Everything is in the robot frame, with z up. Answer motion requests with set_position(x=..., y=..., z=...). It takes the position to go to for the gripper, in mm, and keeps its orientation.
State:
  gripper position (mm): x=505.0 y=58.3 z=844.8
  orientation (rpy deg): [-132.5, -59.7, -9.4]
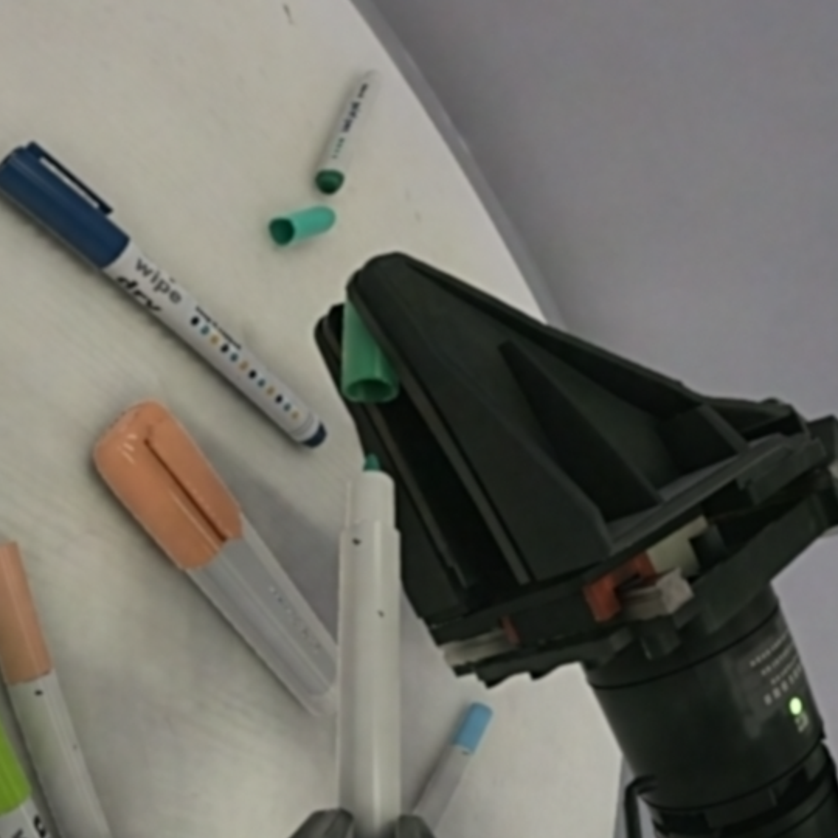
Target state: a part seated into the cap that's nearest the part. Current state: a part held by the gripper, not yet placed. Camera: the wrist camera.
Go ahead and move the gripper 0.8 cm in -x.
set_position(x=497.0, y=58.3, z=844.8)
